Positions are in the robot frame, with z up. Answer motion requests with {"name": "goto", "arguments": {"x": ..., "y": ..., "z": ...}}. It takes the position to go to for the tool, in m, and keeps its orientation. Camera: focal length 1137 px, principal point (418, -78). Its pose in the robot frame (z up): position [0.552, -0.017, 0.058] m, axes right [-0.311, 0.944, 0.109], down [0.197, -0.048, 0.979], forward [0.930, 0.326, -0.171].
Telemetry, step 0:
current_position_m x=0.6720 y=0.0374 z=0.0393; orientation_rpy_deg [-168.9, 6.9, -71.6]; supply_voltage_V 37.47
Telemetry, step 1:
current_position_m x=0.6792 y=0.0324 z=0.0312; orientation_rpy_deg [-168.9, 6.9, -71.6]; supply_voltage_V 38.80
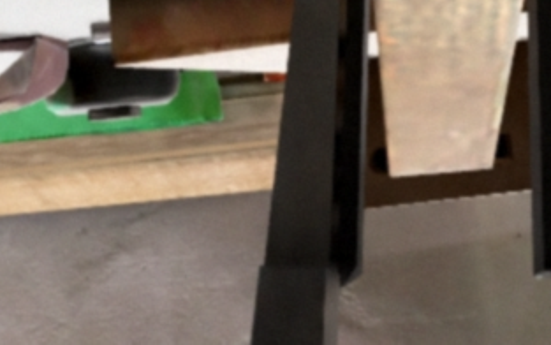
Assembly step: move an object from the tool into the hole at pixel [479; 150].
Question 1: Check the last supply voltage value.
38.80 V
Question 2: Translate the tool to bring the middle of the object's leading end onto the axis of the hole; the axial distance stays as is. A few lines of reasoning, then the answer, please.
Now at x=0.6792 y=0.0324 z=0.0312
Move by x=-0.0054 y=0.0156 z=0.0059
x: 0.6792 - 0.0054 = 0.6738
y: 0.0324 + 0.0156 = 0.0480
z: 0.0312 + 0.0059 = 0.0371
So: {"name": "goto", "arguments": {"x": 0.6738, "y": 0.0480, "z": 0.0371}}
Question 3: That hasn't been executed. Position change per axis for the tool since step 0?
x=0.0072 y=-0.0050 z=-0.0081
